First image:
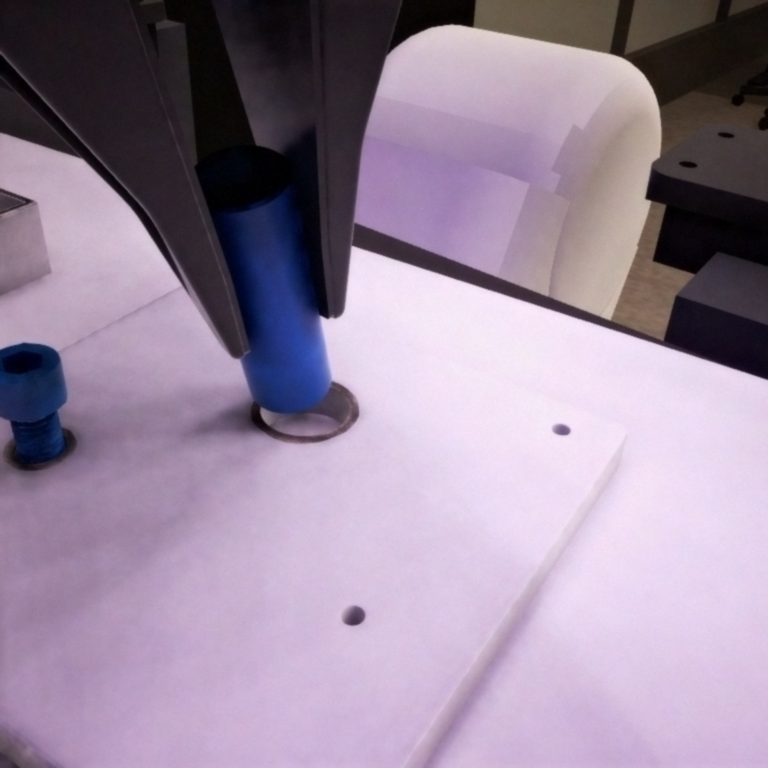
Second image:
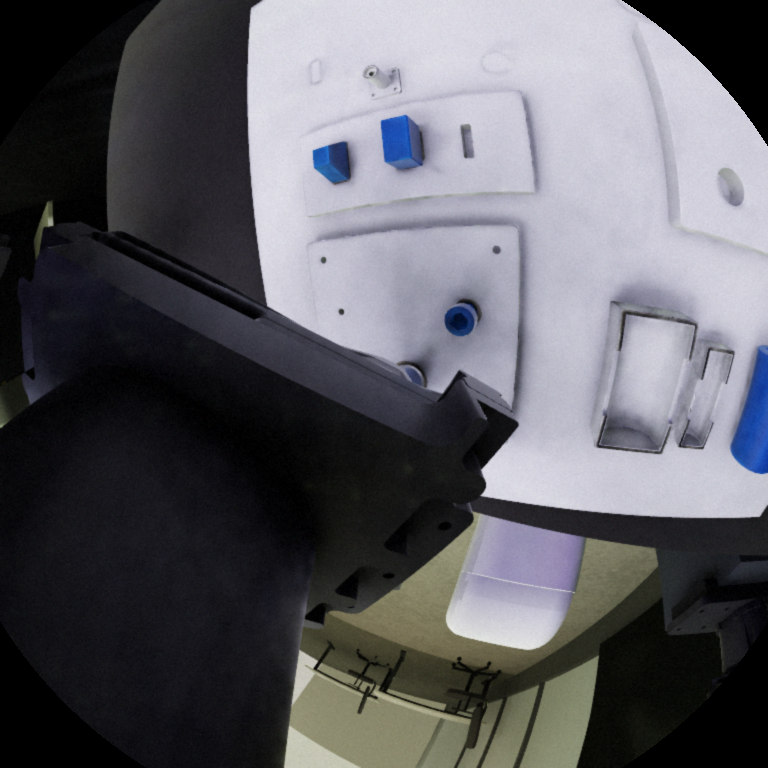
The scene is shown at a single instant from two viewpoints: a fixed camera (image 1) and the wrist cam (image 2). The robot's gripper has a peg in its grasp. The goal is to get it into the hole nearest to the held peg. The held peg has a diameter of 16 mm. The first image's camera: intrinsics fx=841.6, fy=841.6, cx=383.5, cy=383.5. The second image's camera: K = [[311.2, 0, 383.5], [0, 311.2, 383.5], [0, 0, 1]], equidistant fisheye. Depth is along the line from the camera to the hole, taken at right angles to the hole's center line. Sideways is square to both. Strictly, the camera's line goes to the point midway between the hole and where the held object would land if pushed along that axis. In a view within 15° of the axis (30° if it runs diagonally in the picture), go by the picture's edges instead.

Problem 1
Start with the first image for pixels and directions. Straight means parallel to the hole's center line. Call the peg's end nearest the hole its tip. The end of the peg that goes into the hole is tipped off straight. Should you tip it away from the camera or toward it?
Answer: toward
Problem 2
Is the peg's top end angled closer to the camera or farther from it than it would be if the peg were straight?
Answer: It's angled closer to the camera.
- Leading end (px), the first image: x=290, y=382
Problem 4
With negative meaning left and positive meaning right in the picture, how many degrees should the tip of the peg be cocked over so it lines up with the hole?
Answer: -8°
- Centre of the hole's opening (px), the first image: x=305, y=408
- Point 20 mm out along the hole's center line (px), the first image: x=304, y=321
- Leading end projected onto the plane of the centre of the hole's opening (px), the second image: x=411, y=377
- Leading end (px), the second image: x=407, y=382
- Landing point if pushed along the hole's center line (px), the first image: x=291, y=408
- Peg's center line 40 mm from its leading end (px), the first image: x=249, y=221
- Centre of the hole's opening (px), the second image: x=408, y=380
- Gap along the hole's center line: 6.4 mm
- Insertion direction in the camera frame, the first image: [-0.04, 0.82, 0.57]
